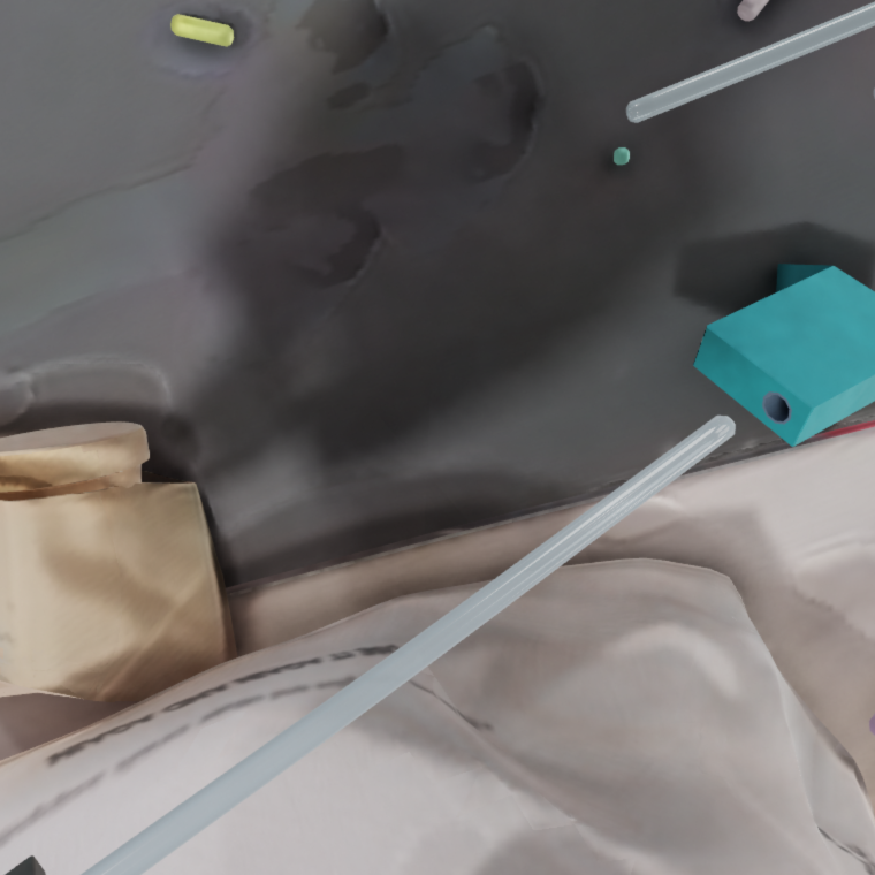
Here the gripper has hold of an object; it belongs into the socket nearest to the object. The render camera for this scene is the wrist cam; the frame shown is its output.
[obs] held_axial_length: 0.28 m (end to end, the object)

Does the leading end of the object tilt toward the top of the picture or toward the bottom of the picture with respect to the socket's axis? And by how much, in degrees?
7° up
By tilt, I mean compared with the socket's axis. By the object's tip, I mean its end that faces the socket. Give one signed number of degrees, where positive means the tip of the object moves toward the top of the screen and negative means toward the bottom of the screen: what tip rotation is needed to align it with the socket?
-7
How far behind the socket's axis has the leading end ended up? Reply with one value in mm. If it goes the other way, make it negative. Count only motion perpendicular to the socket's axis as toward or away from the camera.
-1.3
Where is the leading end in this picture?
(729, 422)
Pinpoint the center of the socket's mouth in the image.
(776, 408)
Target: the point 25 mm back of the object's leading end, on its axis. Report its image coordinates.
(665, 470)
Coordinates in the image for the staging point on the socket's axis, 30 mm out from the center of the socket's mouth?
(695, 451)
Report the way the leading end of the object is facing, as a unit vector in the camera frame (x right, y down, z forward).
[0.80, -0.50, 0.34]
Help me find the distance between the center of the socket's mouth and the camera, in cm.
25.4 cm
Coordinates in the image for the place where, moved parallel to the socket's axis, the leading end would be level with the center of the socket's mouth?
(774, 398)
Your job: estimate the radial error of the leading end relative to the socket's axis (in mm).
2.9
